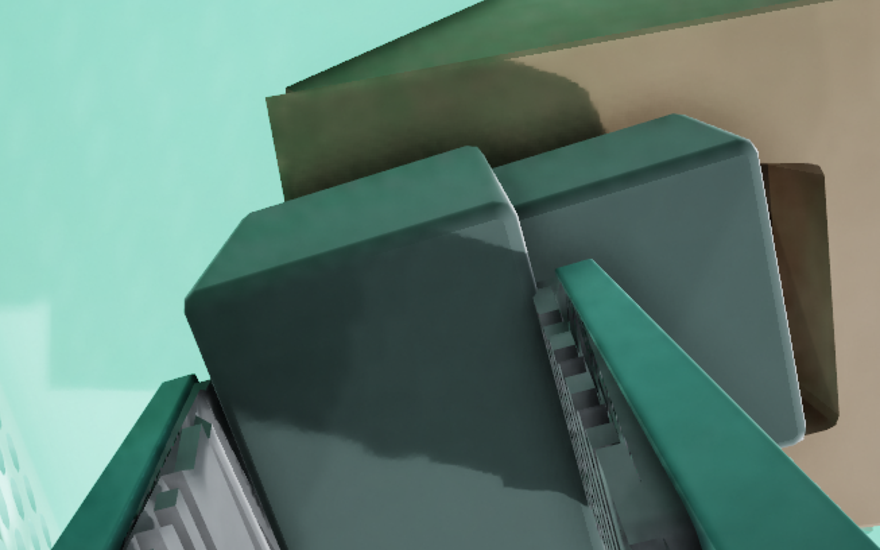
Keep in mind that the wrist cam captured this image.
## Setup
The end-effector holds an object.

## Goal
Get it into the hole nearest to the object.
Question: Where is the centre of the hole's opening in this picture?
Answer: [604, 329]
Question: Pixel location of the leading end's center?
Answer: [494, 301]
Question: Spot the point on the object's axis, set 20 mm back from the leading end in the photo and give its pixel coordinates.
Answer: [511, 353]
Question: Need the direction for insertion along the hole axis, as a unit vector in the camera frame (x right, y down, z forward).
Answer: [0.10, -0.22, 0.97]
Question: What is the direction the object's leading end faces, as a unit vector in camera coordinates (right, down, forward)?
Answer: [0.04, -0.33, 0.94]
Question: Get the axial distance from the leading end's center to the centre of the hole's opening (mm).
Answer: 4.6
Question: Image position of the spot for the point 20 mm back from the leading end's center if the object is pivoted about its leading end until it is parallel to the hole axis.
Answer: [501, 336]
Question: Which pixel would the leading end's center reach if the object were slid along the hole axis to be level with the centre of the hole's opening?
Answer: [492, 295]
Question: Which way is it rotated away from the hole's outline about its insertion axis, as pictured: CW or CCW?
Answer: CCW
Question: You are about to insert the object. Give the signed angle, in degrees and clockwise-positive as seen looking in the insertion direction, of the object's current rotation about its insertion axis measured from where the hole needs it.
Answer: -7°
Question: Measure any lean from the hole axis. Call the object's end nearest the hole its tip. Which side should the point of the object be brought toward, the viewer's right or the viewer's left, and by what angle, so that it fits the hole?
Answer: The viewer's right, 4°
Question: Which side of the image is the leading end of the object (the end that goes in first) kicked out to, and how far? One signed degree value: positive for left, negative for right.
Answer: 4°
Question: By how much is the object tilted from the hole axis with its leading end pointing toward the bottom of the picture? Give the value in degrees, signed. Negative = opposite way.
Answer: -6
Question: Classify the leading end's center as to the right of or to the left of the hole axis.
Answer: left
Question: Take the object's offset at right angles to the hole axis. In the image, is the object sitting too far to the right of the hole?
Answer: No
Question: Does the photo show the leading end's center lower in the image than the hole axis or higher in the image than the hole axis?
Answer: higher
